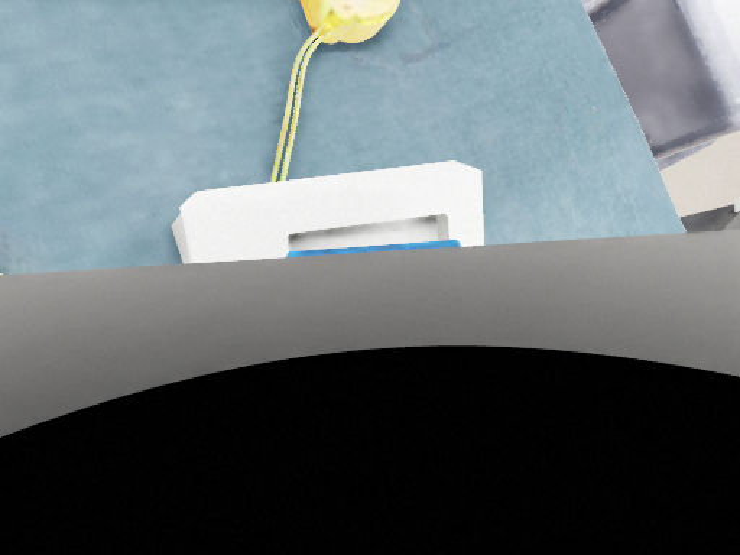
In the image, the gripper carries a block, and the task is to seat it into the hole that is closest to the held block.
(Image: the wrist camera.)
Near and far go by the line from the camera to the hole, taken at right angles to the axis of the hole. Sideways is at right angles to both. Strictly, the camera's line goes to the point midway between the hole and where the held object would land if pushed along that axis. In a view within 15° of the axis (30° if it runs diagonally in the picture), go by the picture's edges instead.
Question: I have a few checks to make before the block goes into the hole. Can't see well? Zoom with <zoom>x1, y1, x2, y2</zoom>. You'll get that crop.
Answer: <zoom>190, 160, 480, 450</zoom>
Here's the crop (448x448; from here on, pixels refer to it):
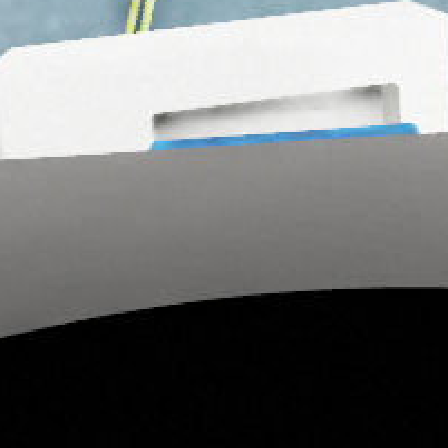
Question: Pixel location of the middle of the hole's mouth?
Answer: (288, 216)
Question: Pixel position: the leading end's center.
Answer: (292, 245)
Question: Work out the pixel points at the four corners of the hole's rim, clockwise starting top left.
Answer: (149, 114), (399, 81), (411, 306), (184, 342)
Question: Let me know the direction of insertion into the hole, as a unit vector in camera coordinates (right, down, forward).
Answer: [-0.14, -0.30, 0.94]
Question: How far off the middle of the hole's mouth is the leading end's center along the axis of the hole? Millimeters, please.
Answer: 12.4 mm
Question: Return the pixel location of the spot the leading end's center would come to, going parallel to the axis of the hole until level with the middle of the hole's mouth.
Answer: (285, 227)
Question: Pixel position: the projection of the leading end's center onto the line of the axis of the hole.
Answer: (295, 233)
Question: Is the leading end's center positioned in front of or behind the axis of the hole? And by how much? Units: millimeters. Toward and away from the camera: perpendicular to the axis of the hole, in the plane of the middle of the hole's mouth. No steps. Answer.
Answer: Behind, 2.7 mm
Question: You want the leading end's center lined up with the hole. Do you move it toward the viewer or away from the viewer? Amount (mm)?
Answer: Toward, 2.7 mm
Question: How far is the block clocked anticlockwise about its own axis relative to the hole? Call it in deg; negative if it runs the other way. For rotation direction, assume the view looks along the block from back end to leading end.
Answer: 0
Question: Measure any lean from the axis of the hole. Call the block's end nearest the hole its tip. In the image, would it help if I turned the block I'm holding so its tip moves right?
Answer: No
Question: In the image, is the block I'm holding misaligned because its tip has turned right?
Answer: Yes
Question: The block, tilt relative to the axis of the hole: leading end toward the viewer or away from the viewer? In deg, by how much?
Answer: Toward, 8°
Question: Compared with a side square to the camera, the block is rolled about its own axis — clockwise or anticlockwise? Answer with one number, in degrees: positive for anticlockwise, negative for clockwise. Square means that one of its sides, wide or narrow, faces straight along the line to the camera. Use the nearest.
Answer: 3
